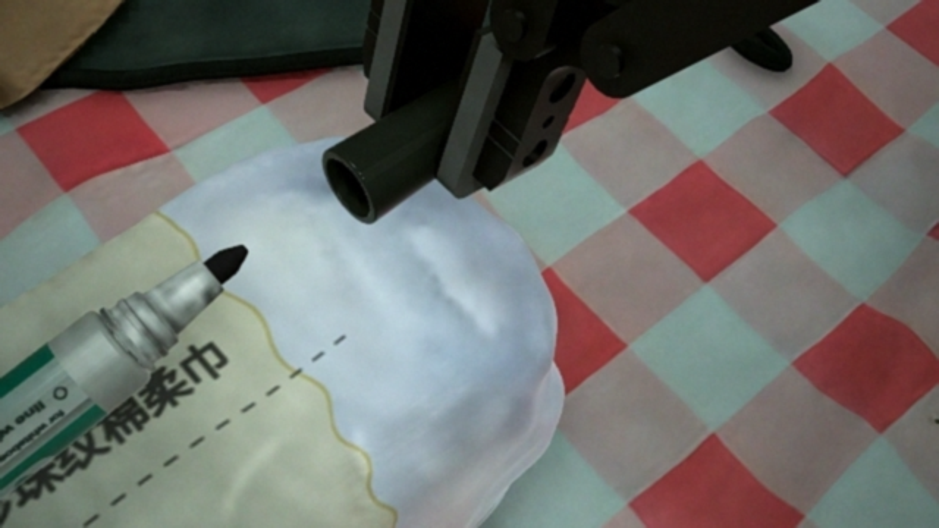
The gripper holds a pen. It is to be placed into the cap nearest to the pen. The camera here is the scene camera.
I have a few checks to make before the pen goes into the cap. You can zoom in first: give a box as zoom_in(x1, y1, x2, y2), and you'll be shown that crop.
zoom_in(30, 40, 410, 420)
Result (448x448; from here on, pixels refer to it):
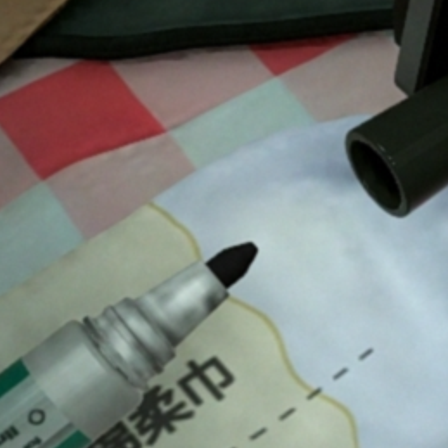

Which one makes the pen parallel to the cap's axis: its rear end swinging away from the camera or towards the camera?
towards

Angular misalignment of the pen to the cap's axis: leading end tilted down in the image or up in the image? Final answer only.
up

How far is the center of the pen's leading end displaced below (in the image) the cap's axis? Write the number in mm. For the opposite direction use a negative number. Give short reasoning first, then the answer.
Leading end at (255, 245), cap at (375, 175)
Gap along the axis ≈ 23.0 mm
Pushed straight in, it lands at (374, 168)
Its miss has a component of 5.9 px up in the image
Scale that way ≈ 6.32 px/mm
Offset = 5.9 / 6.32 = 0.9 mm
Answer: -0.9

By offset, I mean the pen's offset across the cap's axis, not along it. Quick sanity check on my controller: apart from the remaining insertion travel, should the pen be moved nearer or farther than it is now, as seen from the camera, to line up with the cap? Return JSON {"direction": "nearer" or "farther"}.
{"direction": "farther"}

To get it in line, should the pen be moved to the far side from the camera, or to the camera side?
To the far side from the camera, 1.3 mm.

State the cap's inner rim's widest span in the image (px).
80 px

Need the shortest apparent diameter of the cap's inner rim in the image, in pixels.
29 px

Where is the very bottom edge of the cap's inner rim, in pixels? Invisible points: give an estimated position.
(397, 208)

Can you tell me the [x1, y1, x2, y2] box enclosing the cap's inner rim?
[350, 140, 401, 209]

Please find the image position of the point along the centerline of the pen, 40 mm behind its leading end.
(32, 419)

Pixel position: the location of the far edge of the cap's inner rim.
(363, 182)

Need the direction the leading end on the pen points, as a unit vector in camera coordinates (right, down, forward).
[0.74, -0.63, 0.24]

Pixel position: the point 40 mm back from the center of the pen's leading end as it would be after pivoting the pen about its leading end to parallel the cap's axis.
(14, 400)

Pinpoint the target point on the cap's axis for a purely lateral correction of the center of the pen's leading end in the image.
(256, 252)
